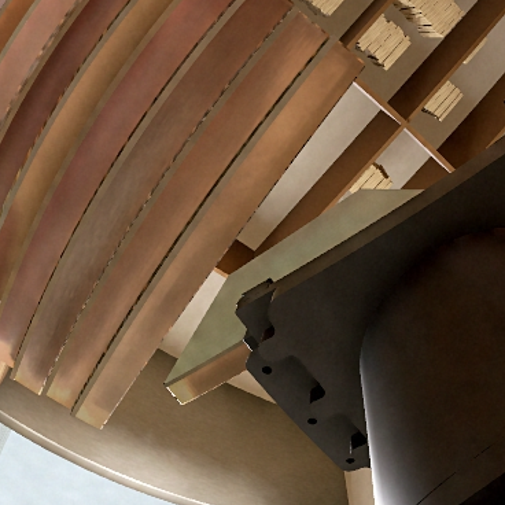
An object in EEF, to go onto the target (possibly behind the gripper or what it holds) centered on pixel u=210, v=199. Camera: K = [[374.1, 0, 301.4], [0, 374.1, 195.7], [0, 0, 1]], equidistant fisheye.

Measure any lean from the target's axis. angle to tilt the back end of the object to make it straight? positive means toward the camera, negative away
-12°

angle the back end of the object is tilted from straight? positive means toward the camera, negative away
+12°

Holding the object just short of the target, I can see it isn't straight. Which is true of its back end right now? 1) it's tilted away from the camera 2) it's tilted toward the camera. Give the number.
2

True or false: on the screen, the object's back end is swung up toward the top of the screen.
False

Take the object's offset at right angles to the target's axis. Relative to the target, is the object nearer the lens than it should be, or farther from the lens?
Farther

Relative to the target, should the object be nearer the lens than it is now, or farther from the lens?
Nearer

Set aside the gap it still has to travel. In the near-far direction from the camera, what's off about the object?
It's too far from the camera.

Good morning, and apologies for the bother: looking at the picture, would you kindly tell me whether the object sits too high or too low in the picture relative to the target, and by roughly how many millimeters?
Too high, by 4 mm

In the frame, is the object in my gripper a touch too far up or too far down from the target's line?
up
